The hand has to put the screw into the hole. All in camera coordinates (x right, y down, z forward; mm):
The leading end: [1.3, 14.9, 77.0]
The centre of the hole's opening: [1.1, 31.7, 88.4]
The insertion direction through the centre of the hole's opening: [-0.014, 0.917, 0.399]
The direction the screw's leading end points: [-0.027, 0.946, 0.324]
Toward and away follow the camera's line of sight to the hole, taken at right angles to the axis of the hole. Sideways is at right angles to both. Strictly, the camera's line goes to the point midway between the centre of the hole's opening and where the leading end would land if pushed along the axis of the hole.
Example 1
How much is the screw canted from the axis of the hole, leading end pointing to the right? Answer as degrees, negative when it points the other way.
-0.6
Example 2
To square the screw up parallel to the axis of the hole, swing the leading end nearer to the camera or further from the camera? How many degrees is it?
further, 4.6°
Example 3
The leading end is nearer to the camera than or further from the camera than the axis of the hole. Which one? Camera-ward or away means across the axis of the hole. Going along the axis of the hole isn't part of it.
nearer
